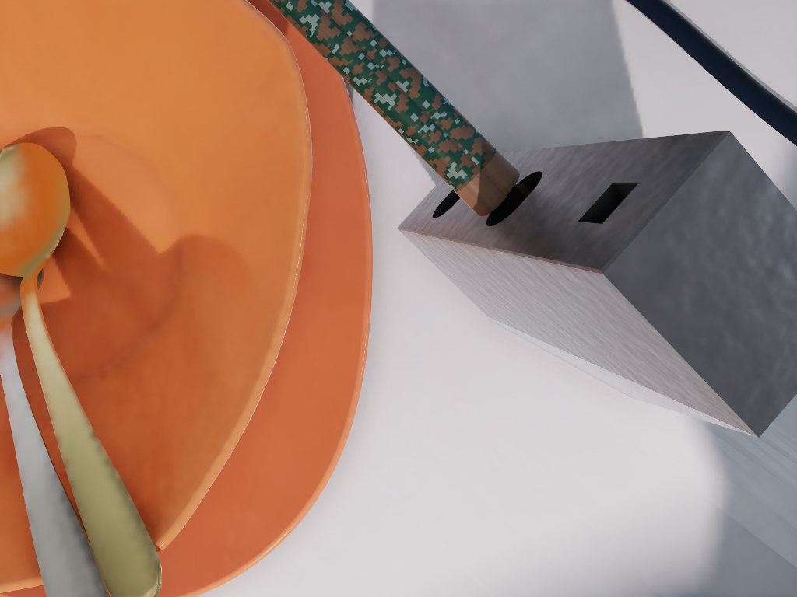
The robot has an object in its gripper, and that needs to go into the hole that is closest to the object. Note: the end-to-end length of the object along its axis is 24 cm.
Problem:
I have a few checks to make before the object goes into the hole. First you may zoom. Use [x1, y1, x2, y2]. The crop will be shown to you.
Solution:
[320, 40, 610, 330]
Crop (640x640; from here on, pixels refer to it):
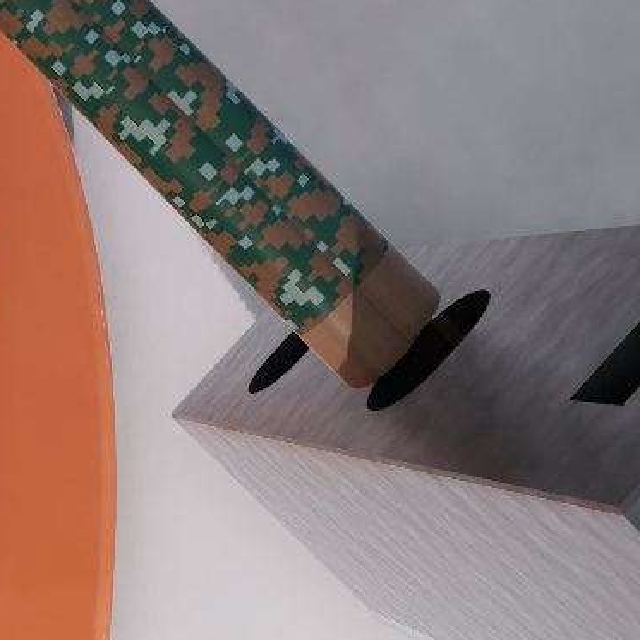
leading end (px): (398, 344)
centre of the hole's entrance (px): (427, 350)
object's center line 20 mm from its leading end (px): (264, 207)
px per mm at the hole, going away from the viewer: 2.7
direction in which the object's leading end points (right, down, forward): [0.71, 0.66, 0.25]
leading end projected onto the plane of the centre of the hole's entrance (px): (409, 354)
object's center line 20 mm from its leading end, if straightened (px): (265, 206)
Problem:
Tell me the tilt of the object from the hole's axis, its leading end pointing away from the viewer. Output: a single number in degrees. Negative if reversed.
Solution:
-1
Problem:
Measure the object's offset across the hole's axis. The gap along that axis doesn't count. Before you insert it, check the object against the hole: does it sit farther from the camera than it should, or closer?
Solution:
Farther
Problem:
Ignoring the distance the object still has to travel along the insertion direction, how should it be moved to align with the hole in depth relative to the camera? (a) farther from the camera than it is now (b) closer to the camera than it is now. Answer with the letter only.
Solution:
b
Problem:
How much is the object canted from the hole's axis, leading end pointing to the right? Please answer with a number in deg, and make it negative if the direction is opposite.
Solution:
+1
